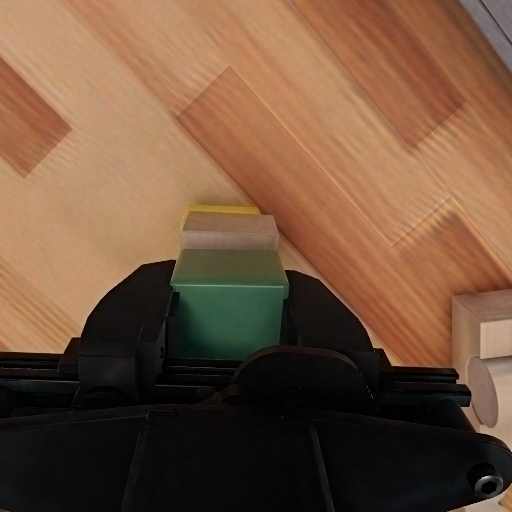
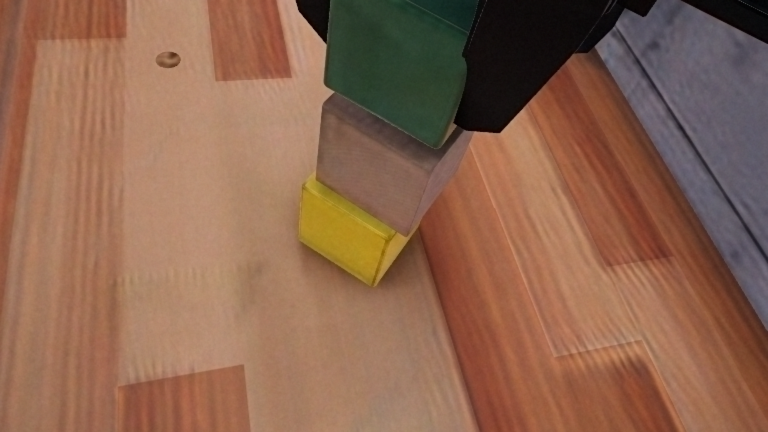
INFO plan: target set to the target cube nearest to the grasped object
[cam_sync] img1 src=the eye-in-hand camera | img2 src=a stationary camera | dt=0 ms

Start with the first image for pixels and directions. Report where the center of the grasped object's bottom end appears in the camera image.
(228, 295)
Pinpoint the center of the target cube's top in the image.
(228, 278)
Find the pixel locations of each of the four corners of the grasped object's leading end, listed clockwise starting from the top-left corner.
(179, 247), (279, 249), (275, 340), (180, 340)
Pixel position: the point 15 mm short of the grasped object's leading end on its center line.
(228, 315)
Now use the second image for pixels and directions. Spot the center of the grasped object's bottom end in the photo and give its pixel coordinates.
(411, 80)
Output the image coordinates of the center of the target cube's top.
(409, 100)
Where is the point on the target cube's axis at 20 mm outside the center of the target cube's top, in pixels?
(427, 30)
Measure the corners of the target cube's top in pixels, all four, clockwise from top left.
(320, 102), (389, 39), (490, 97), (432, 170)
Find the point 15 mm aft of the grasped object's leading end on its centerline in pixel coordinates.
(427, 24)
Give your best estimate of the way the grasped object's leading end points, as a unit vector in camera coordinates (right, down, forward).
[-0.16, 0.52, 0.84]
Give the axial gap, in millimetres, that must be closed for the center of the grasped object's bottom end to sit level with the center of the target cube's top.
8.2 mm
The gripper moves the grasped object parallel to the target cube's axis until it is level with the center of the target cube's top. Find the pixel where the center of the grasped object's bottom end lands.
(404, 106)
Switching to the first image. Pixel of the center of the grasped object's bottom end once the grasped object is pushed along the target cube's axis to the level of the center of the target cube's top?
(229, 286)
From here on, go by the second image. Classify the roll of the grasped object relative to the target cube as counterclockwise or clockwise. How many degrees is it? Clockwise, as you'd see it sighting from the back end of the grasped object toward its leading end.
2° counterclockwise
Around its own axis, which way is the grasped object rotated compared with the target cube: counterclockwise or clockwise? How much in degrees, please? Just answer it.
2° counterclockwise
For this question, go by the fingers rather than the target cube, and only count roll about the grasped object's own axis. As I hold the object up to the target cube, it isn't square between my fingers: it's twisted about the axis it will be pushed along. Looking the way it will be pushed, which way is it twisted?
Counterclockwise
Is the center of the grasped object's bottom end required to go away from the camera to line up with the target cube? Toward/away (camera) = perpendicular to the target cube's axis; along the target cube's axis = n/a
yes
